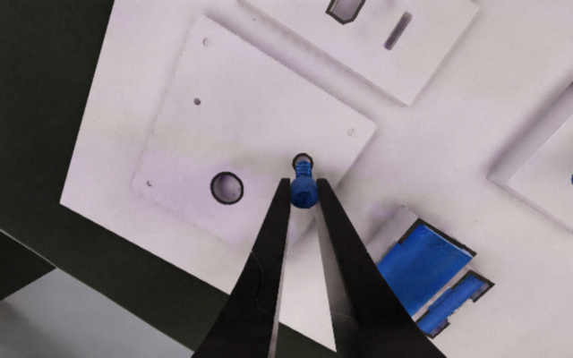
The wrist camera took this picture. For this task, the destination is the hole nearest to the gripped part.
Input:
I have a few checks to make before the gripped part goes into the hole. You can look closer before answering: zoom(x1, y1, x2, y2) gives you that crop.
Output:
zoom(270, 120, 370, 220)
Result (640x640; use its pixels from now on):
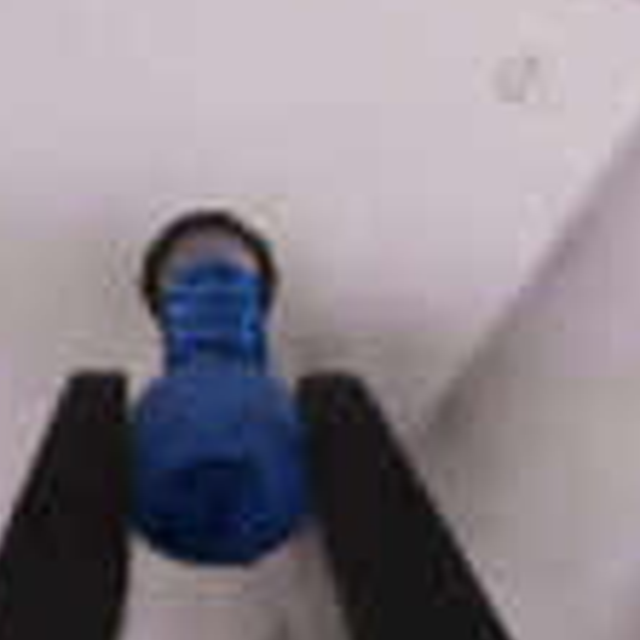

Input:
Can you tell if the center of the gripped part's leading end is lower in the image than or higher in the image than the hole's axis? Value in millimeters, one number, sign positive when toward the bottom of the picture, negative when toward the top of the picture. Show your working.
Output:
Leading end at [213, 298], hole at [208, 281]
Gap along the axis ≈ 8.0 mm
Pushed straight in, it lands at [212, 281]
Its miss has a component of 0.2 px toward the bottom of the picture
Scale that way ≈ 10.8 px/mm
Offset = 0.2 / 10.8 = 0.0 mm
Final answer: 0.0

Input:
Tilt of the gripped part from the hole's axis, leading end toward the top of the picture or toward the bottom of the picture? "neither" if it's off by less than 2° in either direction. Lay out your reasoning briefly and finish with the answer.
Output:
Leading end at [213, 298]
20 mm back along its center line: [215, 431]
If it were straight, that would be at [213, 355]
The difference has a component of 79.1 px toward the bottom of the picture
At about 13.5 px/mm, that's 79.1 / 13.5 = 5.9 mm
Its back end leans asin(5.9 / 20) = 17° that way, so its leading end points toward the top of the picture
Final answer: Up
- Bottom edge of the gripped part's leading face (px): [211, 341]
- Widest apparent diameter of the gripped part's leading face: 97 px
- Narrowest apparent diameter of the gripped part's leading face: 84 px
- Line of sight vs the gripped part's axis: 29°
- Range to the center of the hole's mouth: 11.9 cm
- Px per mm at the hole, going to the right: 11.1
